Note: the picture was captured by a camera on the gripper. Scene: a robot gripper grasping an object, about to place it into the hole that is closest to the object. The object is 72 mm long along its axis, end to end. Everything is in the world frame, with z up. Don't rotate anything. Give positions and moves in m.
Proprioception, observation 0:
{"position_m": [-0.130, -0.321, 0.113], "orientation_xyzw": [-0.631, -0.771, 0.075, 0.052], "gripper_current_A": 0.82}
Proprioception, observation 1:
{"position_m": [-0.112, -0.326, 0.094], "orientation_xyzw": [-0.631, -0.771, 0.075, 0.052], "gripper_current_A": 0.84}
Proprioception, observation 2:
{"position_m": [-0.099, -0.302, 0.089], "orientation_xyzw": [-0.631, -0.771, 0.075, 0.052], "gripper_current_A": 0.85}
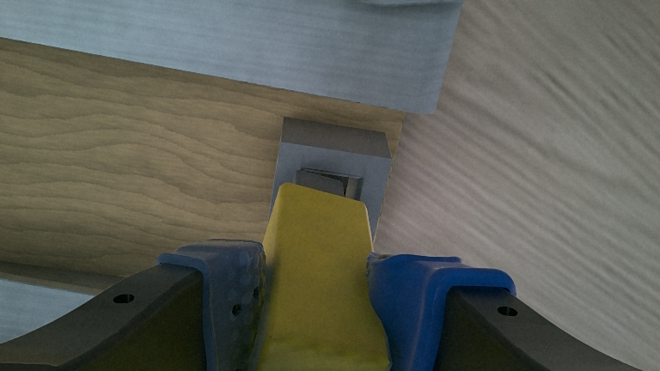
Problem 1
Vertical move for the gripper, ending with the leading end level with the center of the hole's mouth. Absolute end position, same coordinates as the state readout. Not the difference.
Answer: [-0.099, -0.302, 0.088]
